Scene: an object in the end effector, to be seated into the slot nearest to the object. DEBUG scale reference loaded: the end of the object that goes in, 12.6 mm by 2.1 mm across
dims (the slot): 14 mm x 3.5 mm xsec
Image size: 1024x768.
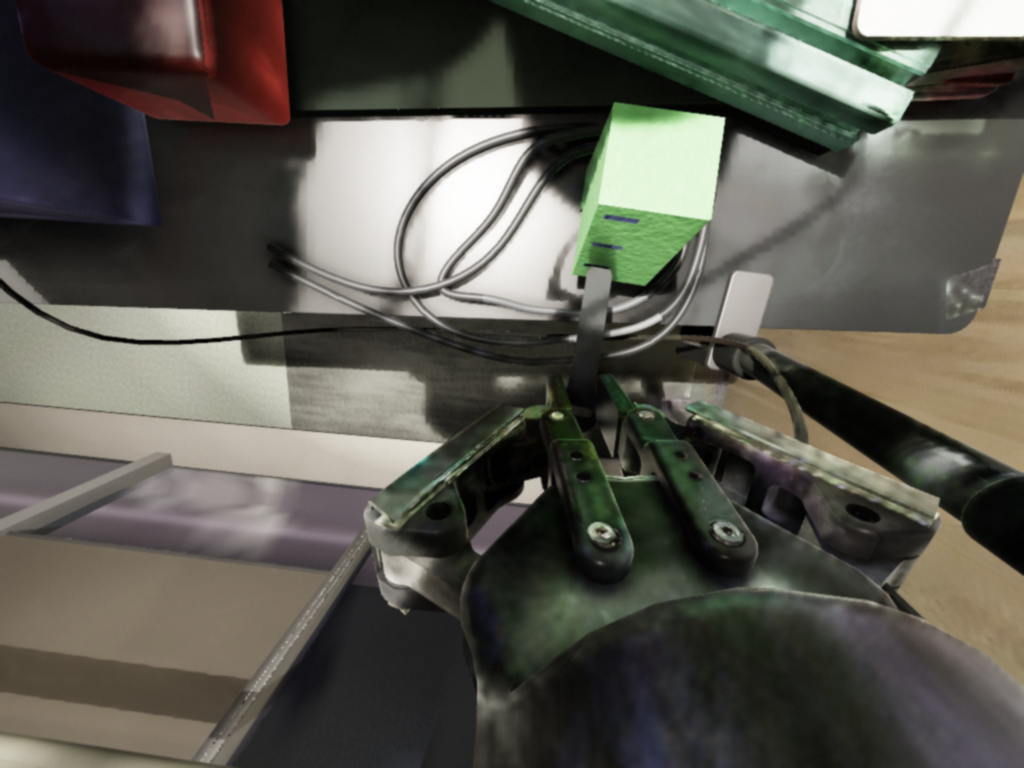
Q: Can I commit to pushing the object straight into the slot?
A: No. Swing the object's tail end 3.0 deg away from the viewer, pivoting on its leading end. Turn it 2.1 deg anticlockwise, as seen from its tail end. Shift the object 0.2 cm to the right and 0.4 cm away from the viewer. Then guide it straight in.

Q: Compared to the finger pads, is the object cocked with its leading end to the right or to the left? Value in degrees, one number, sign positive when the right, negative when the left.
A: 11.1

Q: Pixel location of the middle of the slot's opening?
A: [607, 246]

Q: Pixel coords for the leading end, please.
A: [600, 268]

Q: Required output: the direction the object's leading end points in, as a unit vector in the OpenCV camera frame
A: [0.18, -0.98, 0.12]

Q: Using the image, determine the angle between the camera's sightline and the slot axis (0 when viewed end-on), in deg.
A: 64.1

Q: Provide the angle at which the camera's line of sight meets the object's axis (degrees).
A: 64.2

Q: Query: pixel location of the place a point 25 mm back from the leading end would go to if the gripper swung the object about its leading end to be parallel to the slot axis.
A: [593, 316]

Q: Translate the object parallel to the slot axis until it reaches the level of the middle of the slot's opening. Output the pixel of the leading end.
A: [604, 242]
